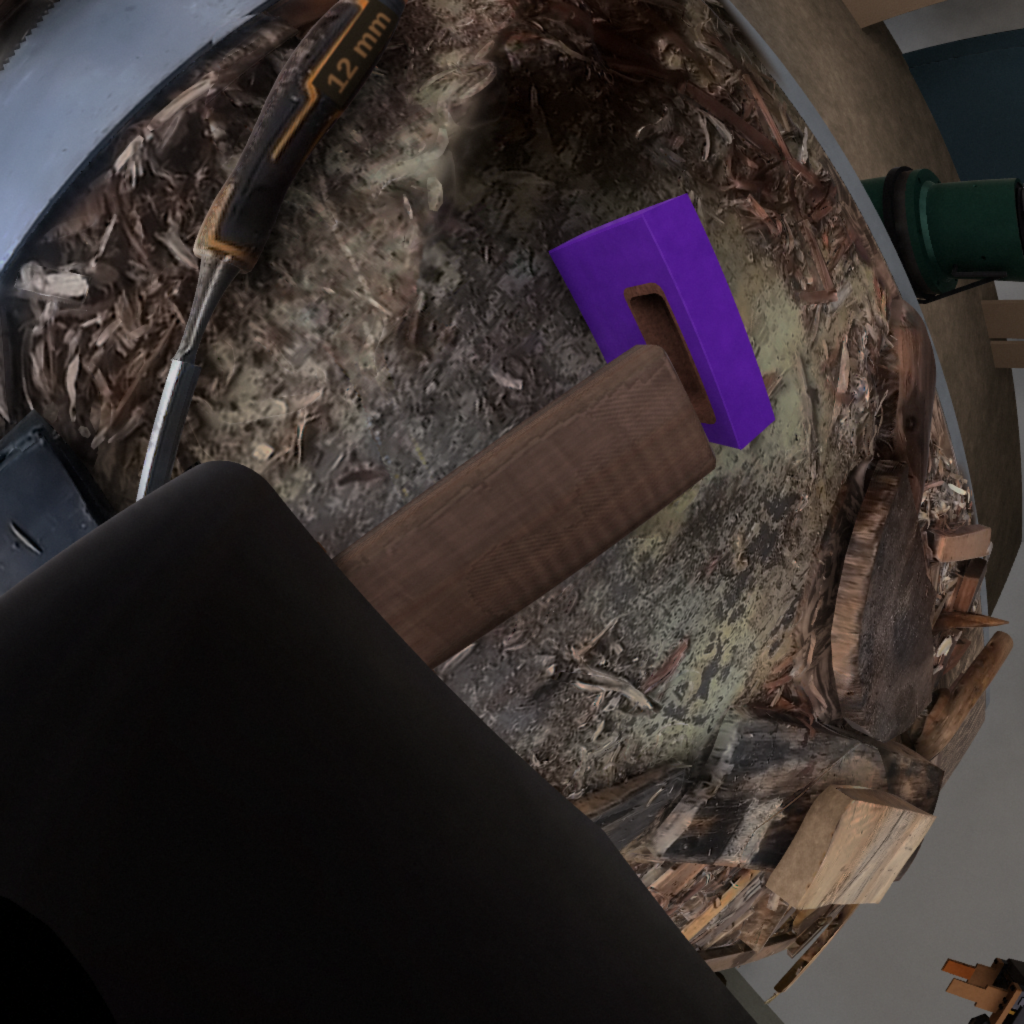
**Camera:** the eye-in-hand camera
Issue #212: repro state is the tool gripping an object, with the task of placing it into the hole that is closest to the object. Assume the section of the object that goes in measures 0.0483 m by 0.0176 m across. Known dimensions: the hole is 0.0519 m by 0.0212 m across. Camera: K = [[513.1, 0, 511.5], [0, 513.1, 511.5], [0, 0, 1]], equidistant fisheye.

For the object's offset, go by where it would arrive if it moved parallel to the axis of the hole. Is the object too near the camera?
Yes
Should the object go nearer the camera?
No
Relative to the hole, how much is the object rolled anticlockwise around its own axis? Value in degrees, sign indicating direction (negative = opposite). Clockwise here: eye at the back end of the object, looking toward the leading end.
2
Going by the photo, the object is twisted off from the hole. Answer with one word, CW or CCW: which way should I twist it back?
CW
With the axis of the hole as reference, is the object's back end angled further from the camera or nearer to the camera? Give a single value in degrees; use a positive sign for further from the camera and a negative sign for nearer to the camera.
7
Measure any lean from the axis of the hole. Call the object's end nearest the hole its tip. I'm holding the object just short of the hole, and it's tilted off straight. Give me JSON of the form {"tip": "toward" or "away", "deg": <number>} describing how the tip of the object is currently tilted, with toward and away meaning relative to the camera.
{"tip": "toward", "deg": 7}
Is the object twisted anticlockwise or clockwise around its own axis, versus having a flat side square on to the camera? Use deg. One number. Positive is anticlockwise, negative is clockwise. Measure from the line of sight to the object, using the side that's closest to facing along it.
-24
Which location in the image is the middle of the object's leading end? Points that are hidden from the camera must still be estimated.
[682, 404]
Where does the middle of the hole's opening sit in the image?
[670, 356]
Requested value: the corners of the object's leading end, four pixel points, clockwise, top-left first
[639, 342], [665, 343], [721, 466], [695, 455]
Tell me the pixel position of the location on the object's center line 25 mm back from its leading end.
[623, 445]
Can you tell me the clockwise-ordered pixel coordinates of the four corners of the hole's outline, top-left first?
[626, 297], [660, 292], [712, 416], [678, 410]
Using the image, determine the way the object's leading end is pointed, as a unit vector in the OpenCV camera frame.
[0.82, -0.58, 0.02]
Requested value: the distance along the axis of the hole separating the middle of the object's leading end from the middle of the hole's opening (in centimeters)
1.99
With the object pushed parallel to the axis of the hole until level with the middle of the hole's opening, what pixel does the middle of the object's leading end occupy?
[719, 375]
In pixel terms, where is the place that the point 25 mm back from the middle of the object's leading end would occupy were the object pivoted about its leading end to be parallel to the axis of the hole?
[627, 445]
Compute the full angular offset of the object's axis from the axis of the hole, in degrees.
8
